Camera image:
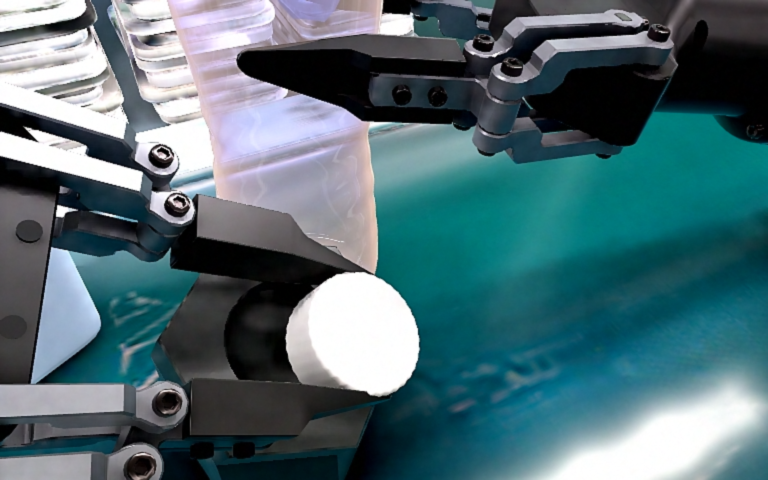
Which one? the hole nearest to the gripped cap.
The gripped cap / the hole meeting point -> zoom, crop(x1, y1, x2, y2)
crop(150, 110, 520, 480)
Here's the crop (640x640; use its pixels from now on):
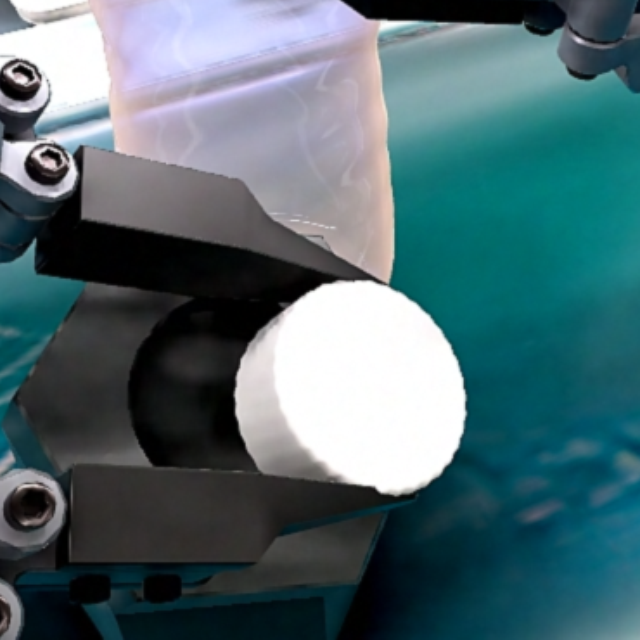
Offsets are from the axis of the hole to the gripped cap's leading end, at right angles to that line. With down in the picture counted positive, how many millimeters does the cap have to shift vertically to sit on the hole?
-3 mm
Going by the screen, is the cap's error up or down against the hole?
The error is down on the screen.
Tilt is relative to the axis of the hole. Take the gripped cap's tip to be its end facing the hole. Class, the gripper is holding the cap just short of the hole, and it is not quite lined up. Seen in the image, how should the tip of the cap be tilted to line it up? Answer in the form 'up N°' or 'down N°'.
up 2°
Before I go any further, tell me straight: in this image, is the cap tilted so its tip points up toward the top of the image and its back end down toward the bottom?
No
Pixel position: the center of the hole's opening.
(240, 397)
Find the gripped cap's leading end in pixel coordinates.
(331, 408)
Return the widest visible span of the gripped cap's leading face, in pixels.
215
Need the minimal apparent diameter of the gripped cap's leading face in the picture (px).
177
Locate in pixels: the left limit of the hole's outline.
(128, 381)
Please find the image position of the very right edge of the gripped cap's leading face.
(420, 425)
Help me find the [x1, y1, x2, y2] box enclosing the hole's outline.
[127, 293, 343, 510]
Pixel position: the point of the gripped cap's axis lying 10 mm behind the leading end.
(361, 390)
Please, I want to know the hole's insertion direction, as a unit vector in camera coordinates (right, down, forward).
[-0.43, 0.41, 0.80]
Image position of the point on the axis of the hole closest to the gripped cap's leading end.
(255, 382)
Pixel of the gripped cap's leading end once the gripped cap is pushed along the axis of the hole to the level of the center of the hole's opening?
(314, 421)
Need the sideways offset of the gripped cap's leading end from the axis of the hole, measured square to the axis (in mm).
14
